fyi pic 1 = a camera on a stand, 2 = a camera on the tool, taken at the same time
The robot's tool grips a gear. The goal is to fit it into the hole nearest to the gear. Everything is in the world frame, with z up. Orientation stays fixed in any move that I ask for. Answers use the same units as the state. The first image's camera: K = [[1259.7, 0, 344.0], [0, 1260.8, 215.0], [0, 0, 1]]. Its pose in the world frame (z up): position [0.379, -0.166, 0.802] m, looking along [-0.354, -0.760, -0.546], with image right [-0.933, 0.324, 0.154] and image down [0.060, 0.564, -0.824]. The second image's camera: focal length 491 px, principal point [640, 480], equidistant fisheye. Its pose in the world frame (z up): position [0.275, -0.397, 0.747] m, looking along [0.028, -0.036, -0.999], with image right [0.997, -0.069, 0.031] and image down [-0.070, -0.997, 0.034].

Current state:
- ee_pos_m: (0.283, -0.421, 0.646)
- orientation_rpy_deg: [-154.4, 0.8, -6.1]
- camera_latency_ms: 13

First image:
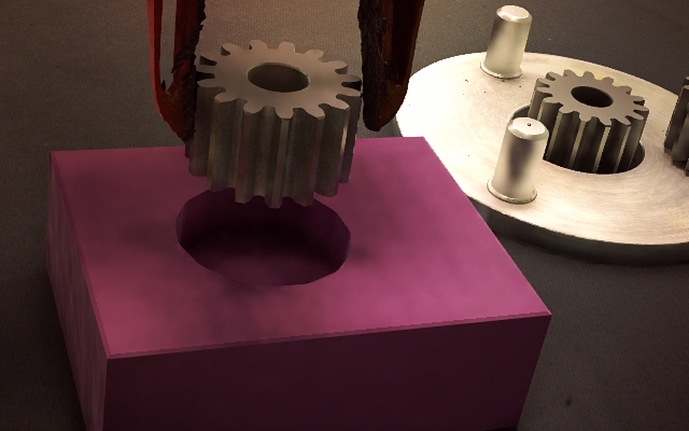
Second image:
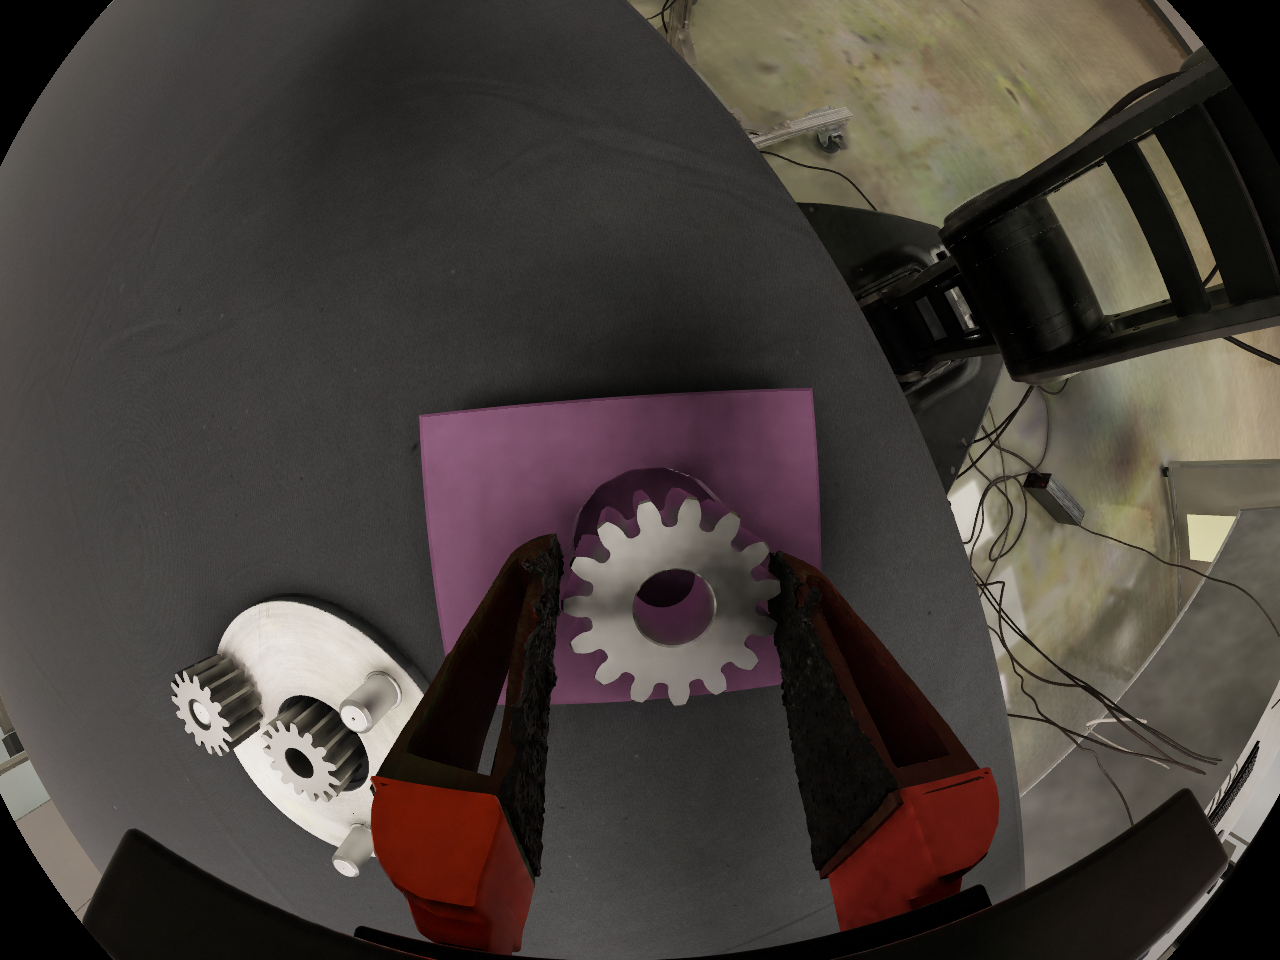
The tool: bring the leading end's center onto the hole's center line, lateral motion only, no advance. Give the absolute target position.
(0.282, -0.419, 0.646)
